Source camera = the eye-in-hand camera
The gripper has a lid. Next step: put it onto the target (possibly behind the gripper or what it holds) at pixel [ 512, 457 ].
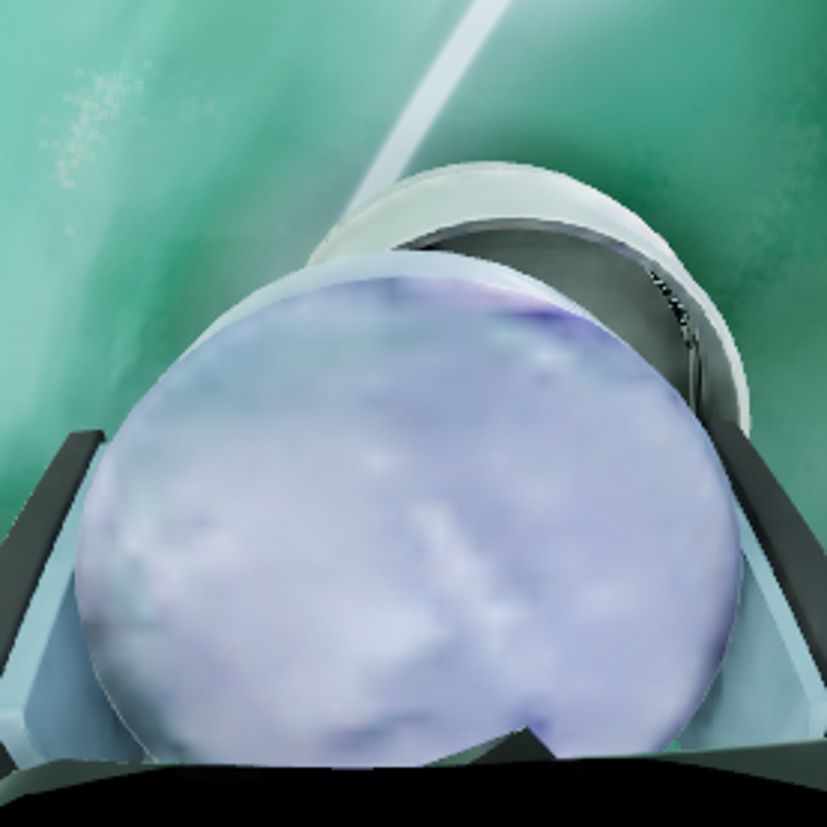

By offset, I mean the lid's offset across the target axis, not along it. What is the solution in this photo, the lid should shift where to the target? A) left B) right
B

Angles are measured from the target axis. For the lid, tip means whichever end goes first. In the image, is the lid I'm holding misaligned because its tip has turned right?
No

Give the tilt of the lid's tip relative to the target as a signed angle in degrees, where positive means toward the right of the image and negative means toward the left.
-2°

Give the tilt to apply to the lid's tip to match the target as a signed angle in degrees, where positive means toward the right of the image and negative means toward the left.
+2°

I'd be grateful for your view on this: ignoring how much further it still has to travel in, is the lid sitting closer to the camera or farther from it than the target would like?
farther

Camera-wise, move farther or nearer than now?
Nearer

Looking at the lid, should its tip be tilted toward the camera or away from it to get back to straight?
toward

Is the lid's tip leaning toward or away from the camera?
It's leaning away from the camera.
